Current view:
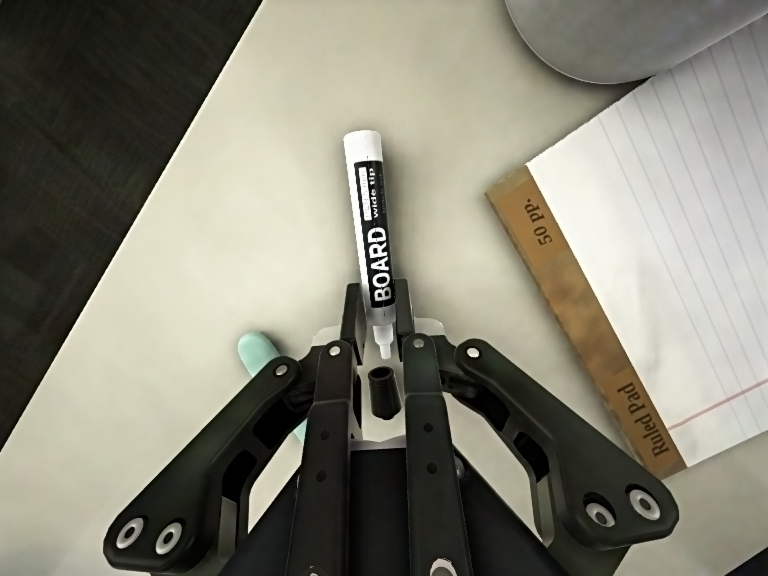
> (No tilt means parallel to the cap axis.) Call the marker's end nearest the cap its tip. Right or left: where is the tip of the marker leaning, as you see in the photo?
left
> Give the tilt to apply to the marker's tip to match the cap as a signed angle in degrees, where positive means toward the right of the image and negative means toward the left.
+2.7°
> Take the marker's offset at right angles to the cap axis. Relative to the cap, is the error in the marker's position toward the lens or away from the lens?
Away from the lens
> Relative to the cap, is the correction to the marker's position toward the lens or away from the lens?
Toward the lens
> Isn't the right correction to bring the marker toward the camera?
Yes
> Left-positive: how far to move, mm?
4.6 mm
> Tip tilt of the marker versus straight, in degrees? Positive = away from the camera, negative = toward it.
+5.1°
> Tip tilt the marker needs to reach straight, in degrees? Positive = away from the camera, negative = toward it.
-5.1°
